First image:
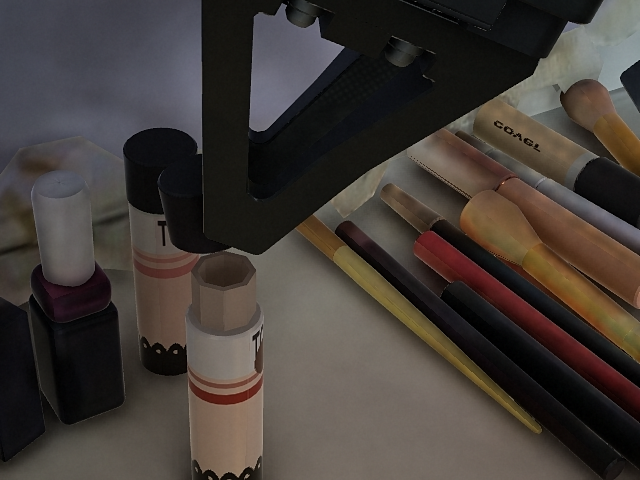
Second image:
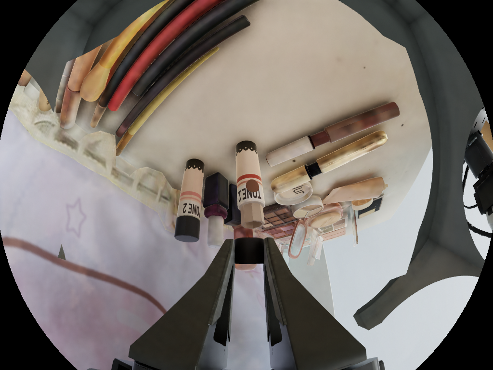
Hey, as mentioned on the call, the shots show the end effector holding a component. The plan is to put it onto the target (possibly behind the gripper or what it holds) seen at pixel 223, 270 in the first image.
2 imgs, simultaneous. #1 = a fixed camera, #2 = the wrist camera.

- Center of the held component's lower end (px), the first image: [212, 231]
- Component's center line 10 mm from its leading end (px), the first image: [204, 195]
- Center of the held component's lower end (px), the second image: [249, 239]
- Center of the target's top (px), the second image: [253, 224]
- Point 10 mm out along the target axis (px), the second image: [254, 239]
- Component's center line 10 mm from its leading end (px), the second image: [249, 254]
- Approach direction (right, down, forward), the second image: [-0.07, -0.82, 0.57]
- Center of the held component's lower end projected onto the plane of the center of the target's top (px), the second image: [248, 226]
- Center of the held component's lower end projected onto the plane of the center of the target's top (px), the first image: [212, 262]

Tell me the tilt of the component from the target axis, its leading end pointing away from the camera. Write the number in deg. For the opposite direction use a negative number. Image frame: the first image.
-4

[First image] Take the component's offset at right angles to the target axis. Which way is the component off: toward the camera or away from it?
Away from the camera, 3.2 mm.

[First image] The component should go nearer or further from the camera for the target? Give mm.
Nearer, 3.2 mm.
